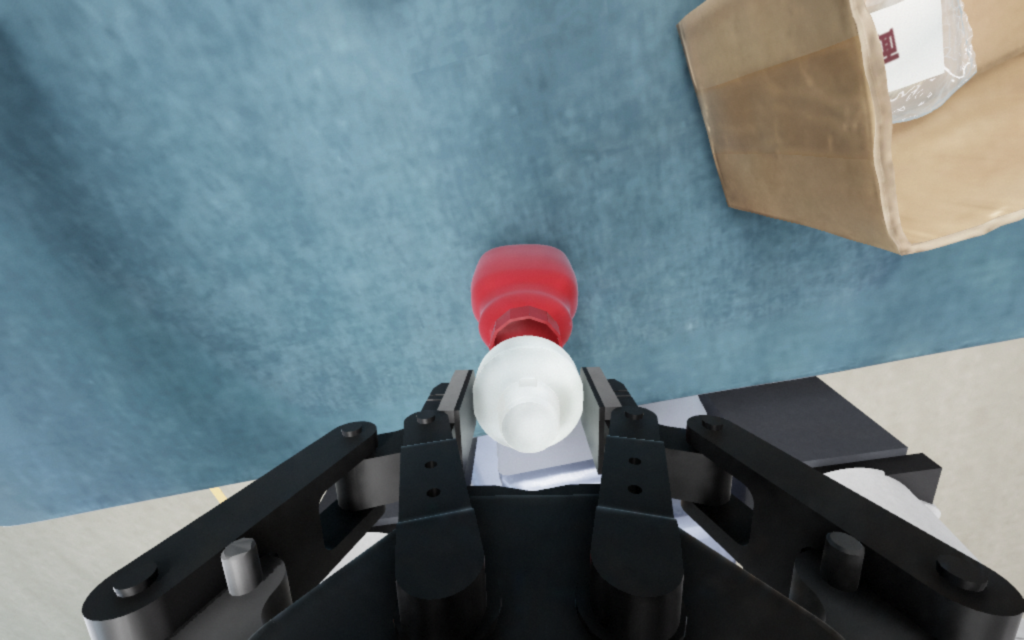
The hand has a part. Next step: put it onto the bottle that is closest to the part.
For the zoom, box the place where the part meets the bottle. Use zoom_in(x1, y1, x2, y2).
zoom_in(410, 260, 640, 490)
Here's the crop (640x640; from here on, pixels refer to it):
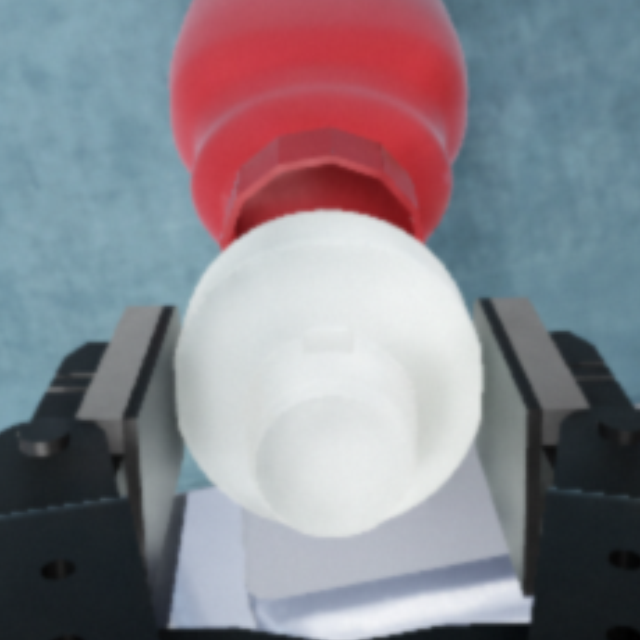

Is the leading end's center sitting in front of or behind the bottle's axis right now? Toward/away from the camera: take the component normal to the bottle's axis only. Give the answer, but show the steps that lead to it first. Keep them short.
Leading end at (326, 348), bottle at (323, 250)
Gap along the axis ≈ 34.2 mm
Pushed straight on, it lands at (322, 240)
Its miss has a component of 10.7 px toward the viewer
Scale that way ≈ 5.18 px/mm
Offset = 10.7 / 5.18 = 2.1 mm
Answer: In front

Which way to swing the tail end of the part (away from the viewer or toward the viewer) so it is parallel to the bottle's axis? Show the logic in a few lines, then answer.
If it were straight, the part would be seen about 32° from end-on
It's seen about 22° from end-on
Its tail end leans 32 - 22 = 10° toward the viewer, so its leading end points away from the viewer
Answer: Away

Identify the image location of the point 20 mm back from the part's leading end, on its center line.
(329, 408)

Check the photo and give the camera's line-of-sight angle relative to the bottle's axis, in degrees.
27

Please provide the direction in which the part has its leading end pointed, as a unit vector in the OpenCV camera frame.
[0.02, -0.23, 0.97]

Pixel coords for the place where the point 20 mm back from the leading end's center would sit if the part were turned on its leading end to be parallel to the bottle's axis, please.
(329, 432)
